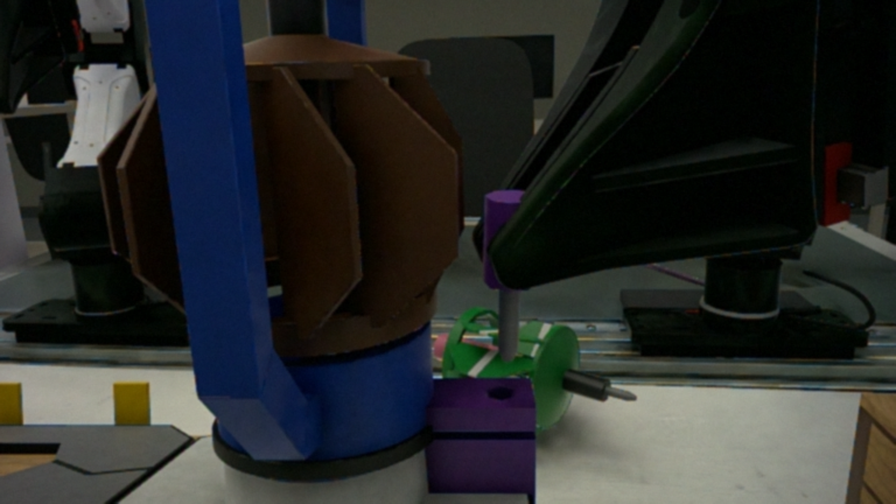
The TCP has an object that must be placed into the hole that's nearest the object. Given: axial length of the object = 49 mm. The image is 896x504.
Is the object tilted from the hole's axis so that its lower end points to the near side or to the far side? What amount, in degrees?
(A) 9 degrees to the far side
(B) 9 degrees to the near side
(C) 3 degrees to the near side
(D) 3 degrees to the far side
D

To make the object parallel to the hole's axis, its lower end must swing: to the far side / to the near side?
Near side

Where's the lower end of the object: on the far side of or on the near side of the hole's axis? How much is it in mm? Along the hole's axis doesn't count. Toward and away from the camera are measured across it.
Near side, 1.6 mm

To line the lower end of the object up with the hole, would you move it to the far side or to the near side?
Far side
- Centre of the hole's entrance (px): (500, 392)
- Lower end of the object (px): (507, 360)
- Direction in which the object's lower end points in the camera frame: [0.00, 0.95, 0.31]
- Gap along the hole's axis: 11.1 mm
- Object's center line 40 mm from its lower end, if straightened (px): (507, 226)
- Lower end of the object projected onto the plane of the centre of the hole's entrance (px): (507, 394)
